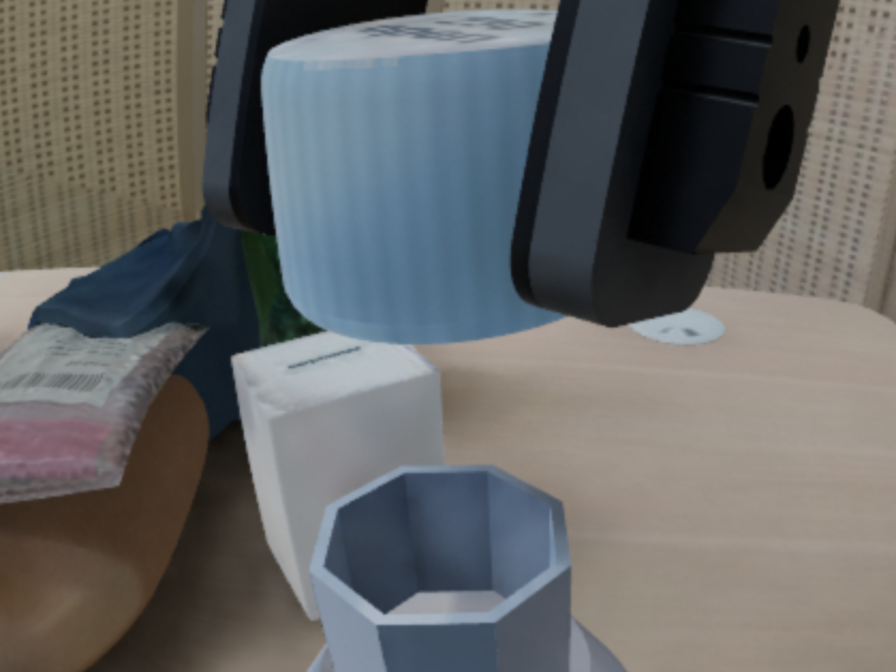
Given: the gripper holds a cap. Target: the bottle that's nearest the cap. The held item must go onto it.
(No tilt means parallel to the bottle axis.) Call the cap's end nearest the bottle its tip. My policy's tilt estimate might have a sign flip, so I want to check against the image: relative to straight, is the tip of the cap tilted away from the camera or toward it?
The tip is tilted away from the camera.
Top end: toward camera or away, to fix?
away
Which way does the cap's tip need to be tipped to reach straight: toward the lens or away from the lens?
Toward the lens, by 5°.
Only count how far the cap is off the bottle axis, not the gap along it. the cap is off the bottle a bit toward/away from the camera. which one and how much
away, 7.5 mm
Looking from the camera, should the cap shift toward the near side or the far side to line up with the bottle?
Near side
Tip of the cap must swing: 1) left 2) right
1
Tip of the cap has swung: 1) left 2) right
2
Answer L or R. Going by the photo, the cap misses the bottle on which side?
R
